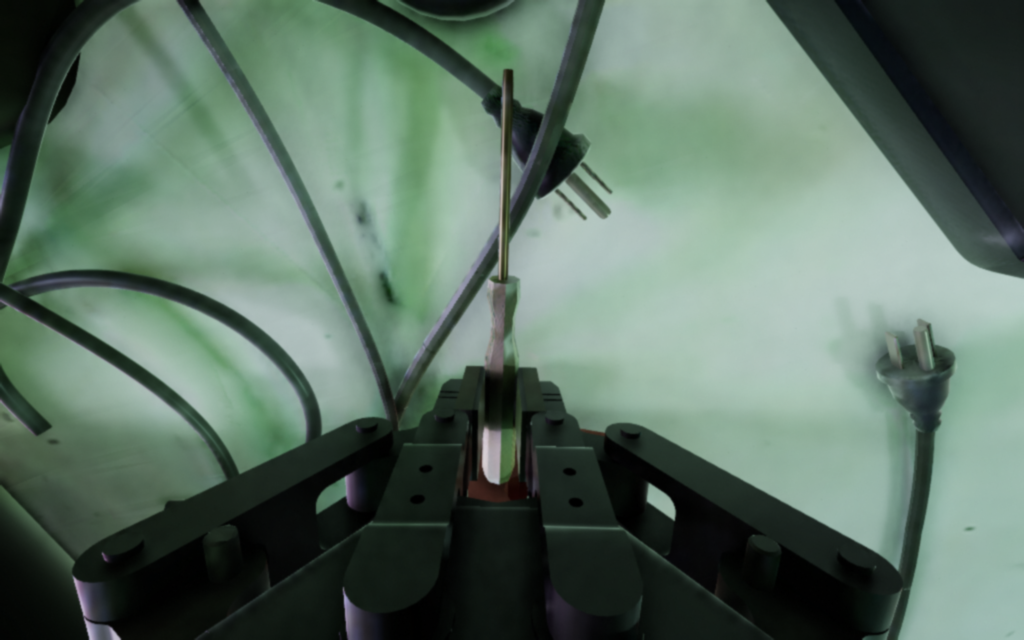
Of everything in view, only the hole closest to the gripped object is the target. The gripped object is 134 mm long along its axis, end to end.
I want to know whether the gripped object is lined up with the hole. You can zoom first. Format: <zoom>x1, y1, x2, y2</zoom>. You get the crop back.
<zoom>450, 360, 600, 510</zoom>
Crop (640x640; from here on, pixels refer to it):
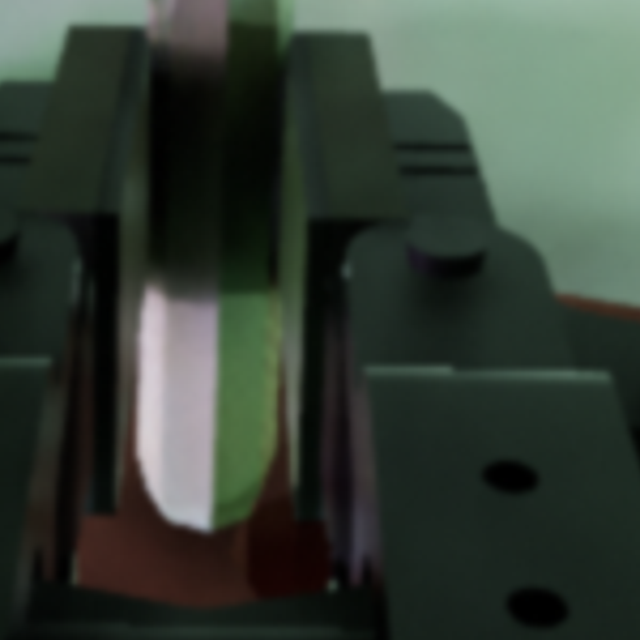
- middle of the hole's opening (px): (306, 549)
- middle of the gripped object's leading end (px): (205, 488)
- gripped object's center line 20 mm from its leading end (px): (209, 295)
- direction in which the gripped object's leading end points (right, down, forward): [-0.03, 0.93, 0.36]
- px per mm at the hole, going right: 11.6
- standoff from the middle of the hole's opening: 3 mm
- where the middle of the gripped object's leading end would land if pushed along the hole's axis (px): (206, 514)
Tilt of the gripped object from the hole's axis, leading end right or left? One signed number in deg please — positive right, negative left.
-1
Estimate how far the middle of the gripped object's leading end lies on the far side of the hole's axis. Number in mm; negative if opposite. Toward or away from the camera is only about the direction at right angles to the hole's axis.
4
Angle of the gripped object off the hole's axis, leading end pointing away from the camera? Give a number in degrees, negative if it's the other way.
-2
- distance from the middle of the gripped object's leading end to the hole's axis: 10 mm
